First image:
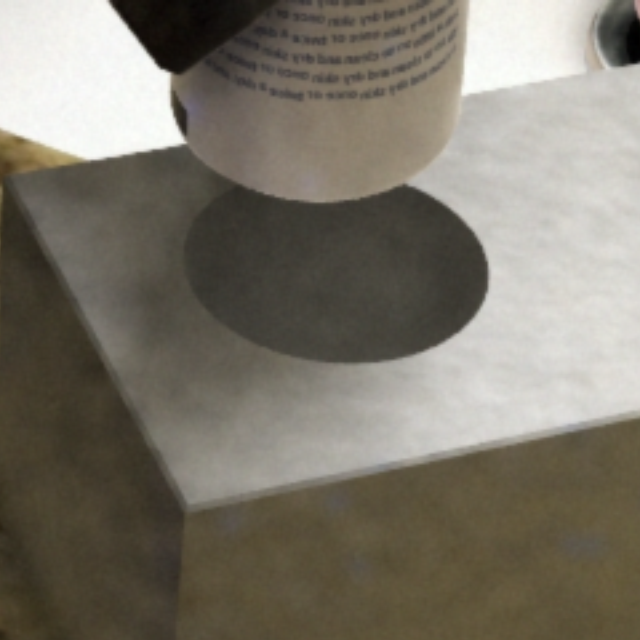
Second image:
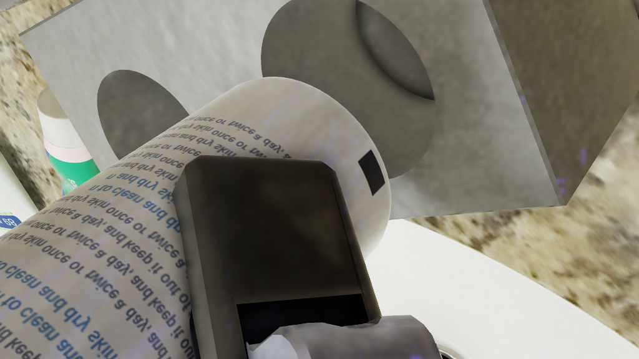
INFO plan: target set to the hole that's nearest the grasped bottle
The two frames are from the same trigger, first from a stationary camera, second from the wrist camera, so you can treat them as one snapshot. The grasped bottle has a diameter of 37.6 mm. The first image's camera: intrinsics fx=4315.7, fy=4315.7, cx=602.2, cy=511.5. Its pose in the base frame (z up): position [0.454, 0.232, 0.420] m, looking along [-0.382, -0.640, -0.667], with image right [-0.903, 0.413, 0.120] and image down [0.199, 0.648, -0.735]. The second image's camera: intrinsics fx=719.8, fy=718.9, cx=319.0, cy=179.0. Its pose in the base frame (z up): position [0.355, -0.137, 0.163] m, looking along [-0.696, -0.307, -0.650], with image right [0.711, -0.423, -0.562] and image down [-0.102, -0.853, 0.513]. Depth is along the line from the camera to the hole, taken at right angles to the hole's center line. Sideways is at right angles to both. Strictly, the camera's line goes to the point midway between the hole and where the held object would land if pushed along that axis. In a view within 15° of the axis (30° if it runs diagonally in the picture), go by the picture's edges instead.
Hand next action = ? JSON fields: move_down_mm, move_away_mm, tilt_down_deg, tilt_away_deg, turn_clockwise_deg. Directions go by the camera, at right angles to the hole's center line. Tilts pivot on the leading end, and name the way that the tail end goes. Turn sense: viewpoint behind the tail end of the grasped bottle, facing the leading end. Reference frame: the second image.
{"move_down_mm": -6.4, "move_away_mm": 0.3, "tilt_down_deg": 0, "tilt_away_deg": 3, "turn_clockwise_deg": 0}
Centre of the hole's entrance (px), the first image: x=336, y=263
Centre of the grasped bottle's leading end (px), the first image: x=314, y=119
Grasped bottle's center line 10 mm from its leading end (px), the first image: x=317, y=59
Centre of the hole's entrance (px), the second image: x=342, y=92
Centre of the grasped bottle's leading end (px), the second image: x=305, y=167
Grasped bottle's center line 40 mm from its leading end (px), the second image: x=148, y=302
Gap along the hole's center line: 20 mm
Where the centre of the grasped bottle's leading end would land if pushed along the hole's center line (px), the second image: x=364, y=116
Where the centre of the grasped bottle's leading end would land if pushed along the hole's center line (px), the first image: x=303, y=239

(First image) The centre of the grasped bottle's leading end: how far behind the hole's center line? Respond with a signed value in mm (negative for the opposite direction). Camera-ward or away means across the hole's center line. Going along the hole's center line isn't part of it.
4

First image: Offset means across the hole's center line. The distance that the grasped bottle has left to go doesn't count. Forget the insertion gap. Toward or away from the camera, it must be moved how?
Toward the camera

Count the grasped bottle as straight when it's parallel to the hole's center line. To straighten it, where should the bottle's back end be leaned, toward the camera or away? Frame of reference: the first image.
It should be leaned away from the camera.
